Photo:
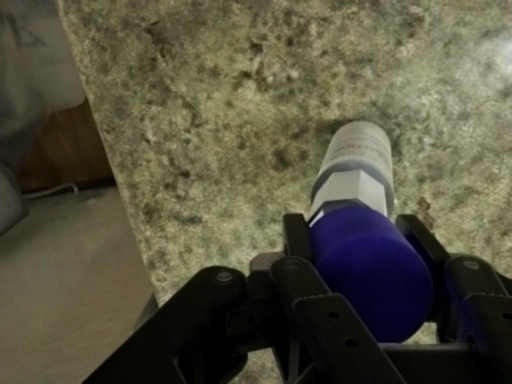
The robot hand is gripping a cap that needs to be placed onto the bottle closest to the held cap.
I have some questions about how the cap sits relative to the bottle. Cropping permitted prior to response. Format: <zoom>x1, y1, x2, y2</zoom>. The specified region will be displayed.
<zoom>280, 110, 500, 330</zoom>
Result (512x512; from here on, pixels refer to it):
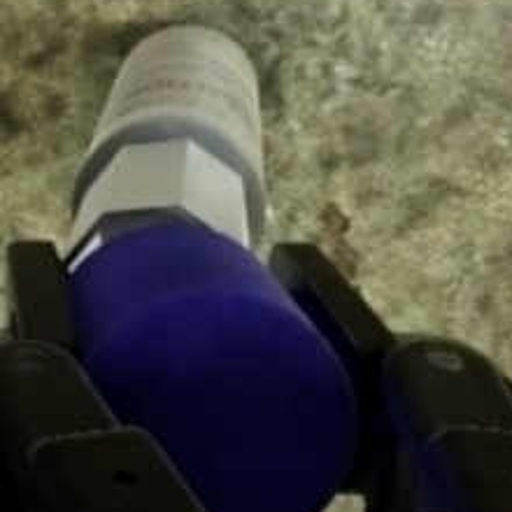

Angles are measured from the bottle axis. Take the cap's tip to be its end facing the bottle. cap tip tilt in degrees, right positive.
-13

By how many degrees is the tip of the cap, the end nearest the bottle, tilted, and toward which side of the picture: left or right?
13° to the left

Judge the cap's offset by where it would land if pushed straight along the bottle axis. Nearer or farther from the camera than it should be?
farther

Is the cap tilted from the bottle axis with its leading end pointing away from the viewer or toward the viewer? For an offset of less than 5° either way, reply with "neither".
Away
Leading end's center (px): (166, 337)
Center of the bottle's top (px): (152, 291)
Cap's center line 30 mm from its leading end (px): (212, 429)
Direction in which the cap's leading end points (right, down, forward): [0.01, -0.25, 0.97]
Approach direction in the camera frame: [0.24, -0.35, 0.90]
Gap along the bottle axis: 7.4 mm
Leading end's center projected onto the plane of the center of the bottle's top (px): (169, 315)
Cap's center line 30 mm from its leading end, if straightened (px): (153, 450)
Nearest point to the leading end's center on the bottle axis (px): (149, 313)
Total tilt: 15°
